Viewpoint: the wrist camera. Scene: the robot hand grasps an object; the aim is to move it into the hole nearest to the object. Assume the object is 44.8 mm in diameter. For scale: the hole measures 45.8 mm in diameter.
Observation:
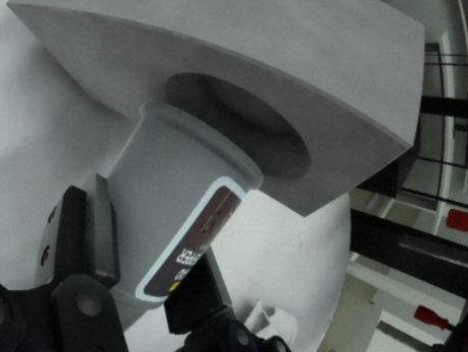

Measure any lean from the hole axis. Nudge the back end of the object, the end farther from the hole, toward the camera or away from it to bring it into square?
Toward the camera
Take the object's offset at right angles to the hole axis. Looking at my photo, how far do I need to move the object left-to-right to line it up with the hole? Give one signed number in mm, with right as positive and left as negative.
+6 mm
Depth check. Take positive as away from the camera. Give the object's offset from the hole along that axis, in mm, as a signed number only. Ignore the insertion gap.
+13
